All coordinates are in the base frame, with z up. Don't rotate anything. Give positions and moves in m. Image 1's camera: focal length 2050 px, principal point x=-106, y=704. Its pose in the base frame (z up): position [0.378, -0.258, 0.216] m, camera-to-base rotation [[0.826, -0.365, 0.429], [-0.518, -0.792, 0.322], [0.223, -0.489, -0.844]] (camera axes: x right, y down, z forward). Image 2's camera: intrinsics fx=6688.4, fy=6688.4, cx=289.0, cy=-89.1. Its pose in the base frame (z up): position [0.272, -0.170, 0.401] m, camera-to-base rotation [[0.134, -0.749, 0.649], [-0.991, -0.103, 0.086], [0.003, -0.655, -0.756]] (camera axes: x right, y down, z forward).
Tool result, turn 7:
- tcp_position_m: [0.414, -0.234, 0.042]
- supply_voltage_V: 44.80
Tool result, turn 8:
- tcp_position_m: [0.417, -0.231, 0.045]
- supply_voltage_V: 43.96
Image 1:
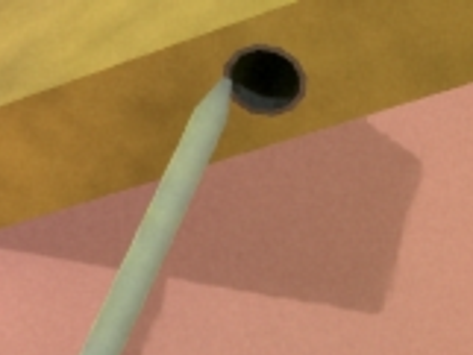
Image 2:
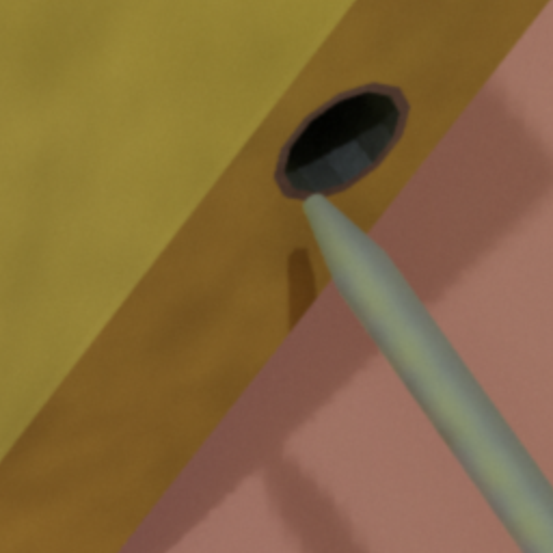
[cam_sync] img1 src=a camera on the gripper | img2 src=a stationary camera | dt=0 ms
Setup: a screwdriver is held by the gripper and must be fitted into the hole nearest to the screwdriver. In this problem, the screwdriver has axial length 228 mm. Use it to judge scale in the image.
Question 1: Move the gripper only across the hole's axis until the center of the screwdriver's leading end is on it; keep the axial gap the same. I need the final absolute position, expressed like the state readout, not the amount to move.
[0.420, -0.235, 0.045]
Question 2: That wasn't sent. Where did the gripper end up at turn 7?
[0.414, -0.234, 0.042]
